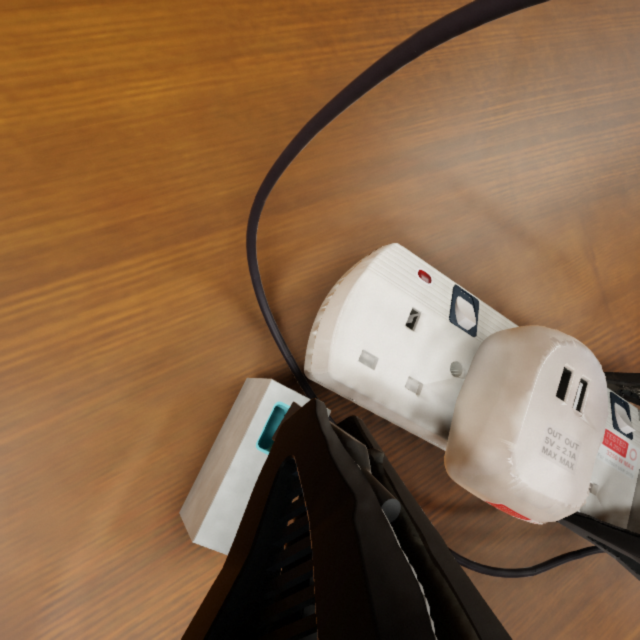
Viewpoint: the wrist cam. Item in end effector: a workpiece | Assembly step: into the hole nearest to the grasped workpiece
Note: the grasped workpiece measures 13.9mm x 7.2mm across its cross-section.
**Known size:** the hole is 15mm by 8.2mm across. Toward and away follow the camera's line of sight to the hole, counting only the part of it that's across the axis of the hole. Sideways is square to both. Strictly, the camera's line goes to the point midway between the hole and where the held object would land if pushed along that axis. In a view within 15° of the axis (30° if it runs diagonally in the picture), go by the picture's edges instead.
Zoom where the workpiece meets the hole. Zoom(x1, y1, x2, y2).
zoom(190, 340, 340, 490)
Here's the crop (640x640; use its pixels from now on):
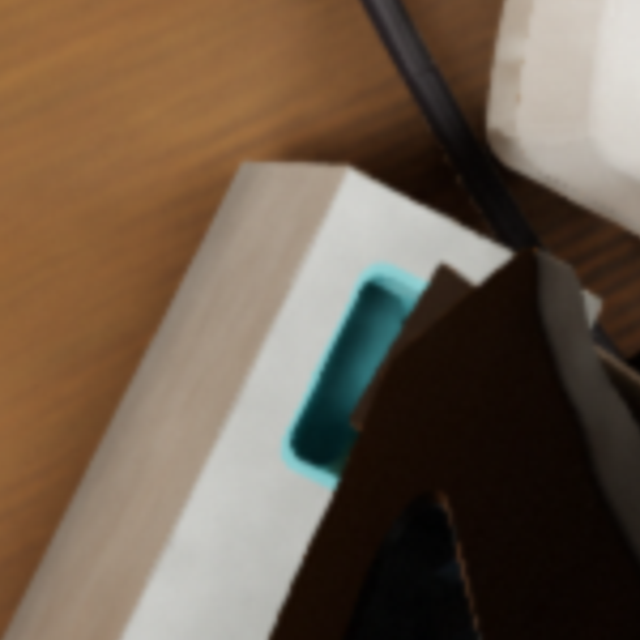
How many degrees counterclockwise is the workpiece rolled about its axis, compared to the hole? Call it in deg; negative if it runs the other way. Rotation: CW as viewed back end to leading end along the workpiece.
-1.8
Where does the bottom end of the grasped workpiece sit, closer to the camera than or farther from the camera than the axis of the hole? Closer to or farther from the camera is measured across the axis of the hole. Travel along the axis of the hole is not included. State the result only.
Closer
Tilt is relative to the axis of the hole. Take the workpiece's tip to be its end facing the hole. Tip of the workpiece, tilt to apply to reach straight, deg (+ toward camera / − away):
-6.0°
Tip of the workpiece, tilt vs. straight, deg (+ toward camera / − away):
6.0°
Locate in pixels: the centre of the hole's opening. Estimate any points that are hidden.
(373, 381)
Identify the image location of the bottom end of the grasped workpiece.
(420, 353)
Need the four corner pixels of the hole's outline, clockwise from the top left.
(370, 266), (460, 312), (376, 496), (282, 452)
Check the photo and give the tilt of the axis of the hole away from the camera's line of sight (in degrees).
19.8
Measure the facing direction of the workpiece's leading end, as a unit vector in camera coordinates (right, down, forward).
[-0.43, -0.11, 0.90]
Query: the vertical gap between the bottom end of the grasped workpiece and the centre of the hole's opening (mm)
18.2
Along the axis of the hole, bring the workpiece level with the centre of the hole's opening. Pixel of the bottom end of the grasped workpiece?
(337, 329)
